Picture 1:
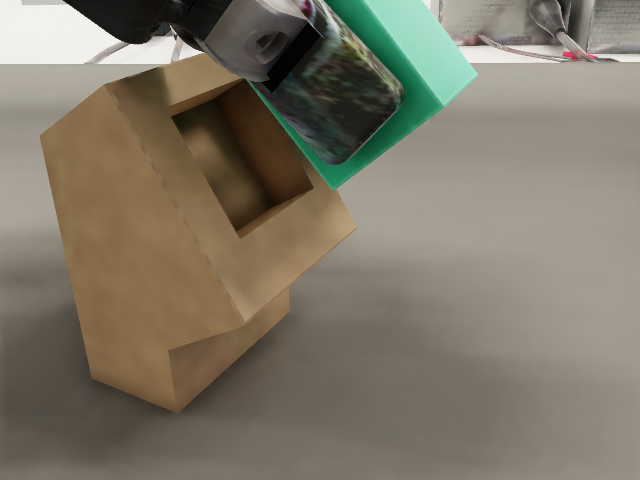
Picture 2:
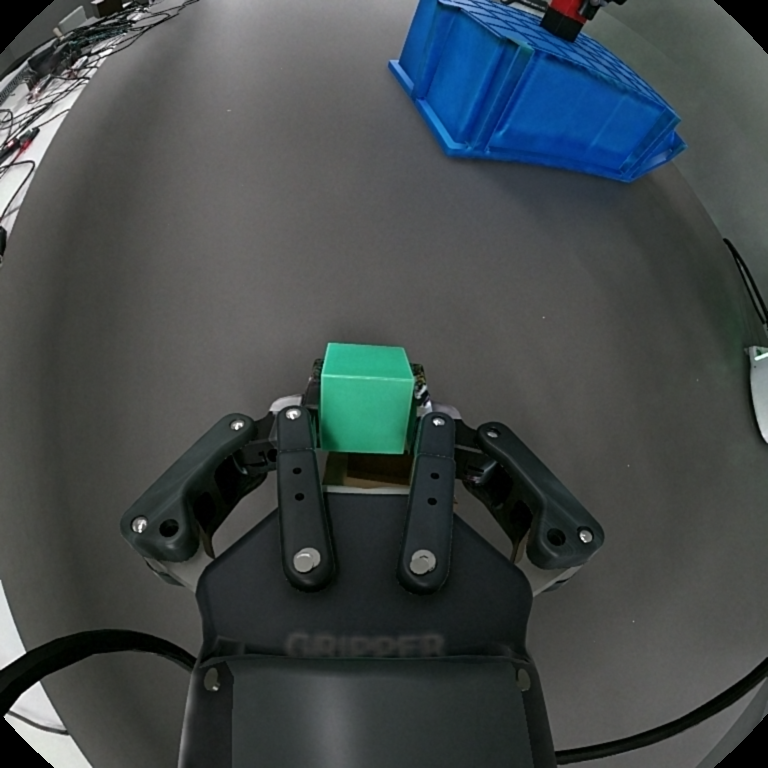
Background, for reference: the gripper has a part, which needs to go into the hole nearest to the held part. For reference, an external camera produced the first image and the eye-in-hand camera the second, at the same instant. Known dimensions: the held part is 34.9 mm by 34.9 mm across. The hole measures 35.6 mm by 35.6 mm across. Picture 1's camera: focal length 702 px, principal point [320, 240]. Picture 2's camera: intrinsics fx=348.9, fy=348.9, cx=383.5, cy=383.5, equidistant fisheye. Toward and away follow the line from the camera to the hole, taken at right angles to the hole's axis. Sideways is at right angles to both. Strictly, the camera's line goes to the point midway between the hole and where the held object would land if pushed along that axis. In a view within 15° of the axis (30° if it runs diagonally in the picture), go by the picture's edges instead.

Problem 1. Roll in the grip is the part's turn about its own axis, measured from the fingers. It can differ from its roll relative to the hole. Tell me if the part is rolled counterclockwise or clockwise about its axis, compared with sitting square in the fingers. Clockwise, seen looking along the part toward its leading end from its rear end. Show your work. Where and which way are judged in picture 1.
Across its leading end, its midline runs from [275, 62] to [357, 169]
Square in the fingers, that would run from [276, 62] to [357, 170]
So it's rolled about 2° counterclockwise
Answer: counterclockwise

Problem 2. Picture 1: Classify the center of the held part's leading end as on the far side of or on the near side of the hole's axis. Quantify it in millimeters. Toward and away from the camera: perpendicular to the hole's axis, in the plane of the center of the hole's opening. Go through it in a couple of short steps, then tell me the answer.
Picture 1: leading end at [316, 116], hole at [246, 151]
Picture 2: leading end at [361, 429], hole at [385, 463]
Let g be the gap along the axis, d the offset away from picture 1's camera, and s the offset downward in picture 1
s ≈ 0.9 mm
In picture 1 it looks 20.4 mm out along the axis: 0.76 g + 0.65 d = 20.4
In picture 2 it looks -13.9 mm across the axis (right is positive): -0.98 d - 0.18 s = -13.9
Solving: g = 14.9 mm, d = 14.0 mm
Answer: 14.0 mm to the far side

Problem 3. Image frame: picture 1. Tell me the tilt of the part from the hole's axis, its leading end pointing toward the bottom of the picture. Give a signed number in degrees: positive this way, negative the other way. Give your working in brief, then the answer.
Leading end at [316, 116]
30 mm back along its center line: [402, 43]
If it were straight, that would be at [409, 65]
The difference has a component of 23.3 px toward the top of the picture
At about 4.32 px/mm, that's 23.3 / 4.32 = 5.4 mm
Its rear end leans asin(5.4 / 30) = 10° that way, so its leading end points toward the bottom of the picture
Answer: 10

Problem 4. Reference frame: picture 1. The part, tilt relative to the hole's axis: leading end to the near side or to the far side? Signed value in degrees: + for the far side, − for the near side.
-7

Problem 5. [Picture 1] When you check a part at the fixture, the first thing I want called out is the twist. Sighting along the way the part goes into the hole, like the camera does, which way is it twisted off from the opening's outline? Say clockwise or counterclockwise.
counterclockwise

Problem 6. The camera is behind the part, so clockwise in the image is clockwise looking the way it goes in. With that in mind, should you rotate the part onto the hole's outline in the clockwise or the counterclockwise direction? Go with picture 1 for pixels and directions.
Rotate it in the clockwise direction.

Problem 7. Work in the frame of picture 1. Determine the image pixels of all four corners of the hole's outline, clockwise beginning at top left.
[165, 107], [252, 73], [314, 188], [240, 239]

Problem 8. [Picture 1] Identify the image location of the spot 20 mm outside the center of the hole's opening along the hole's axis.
[301, 121]

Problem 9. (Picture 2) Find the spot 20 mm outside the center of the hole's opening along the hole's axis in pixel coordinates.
[393, 425]

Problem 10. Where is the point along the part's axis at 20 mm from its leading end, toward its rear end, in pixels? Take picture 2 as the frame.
[364, 391]

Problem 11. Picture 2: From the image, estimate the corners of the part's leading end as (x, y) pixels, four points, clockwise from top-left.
[326, 408], [395, 412], [403, 454], [320, 451]

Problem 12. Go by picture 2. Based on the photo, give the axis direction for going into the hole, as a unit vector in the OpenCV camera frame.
[-0.20, 0.95, 0.26]

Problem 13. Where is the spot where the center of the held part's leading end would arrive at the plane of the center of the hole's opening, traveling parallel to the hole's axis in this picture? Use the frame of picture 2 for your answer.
[356, 458]

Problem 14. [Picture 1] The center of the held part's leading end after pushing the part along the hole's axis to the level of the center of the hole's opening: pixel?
[277, 138]
